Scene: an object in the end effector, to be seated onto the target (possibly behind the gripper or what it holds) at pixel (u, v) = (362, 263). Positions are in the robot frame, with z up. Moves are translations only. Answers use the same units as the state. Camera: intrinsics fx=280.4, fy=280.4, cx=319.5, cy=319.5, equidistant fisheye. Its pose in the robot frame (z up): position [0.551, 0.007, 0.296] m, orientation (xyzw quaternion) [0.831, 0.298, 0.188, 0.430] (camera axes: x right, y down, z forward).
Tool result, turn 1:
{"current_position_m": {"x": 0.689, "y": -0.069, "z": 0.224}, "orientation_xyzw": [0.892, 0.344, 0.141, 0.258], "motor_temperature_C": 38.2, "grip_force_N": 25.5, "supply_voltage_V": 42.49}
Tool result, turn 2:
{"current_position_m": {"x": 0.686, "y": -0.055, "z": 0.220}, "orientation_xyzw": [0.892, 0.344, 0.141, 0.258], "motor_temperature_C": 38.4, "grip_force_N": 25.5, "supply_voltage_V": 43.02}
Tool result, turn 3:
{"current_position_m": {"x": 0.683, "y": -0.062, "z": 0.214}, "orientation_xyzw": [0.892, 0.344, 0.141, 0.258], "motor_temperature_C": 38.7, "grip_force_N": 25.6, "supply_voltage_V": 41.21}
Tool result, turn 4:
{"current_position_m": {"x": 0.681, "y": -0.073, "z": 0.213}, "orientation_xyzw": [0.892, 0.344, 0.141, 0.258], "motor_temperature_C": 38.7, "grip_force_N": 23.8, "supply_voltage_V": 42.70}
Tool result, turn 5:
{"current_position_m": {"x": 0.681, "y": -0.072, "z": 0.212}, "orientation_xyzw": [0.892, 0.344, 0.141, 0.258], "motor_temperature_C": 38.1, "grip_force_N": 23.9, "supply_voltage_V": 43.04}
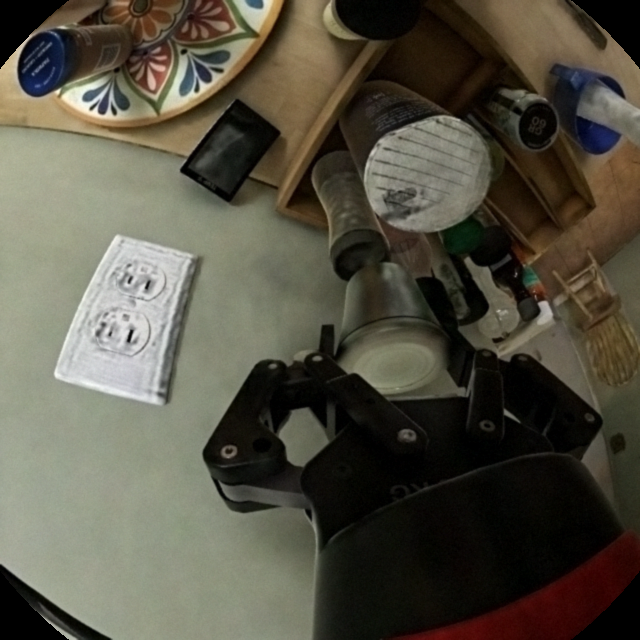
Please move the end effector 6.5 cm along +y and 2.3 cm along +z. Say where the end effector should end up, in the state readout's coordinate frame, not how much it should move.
{"x": 0.681, "y": -0.007, "z": 0.235}
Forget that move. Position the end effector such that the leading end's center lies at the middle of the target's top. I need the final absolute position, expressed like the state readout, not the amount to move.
{"x": 0.676, "y": -0.079, "z": 0.183}
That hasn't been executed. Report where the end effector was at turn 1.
{"x": 0.689, "y": -0.069, "z": 0.224}
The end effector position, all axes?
{"x": 0.681, "y": -0.072, "z": 0.212}
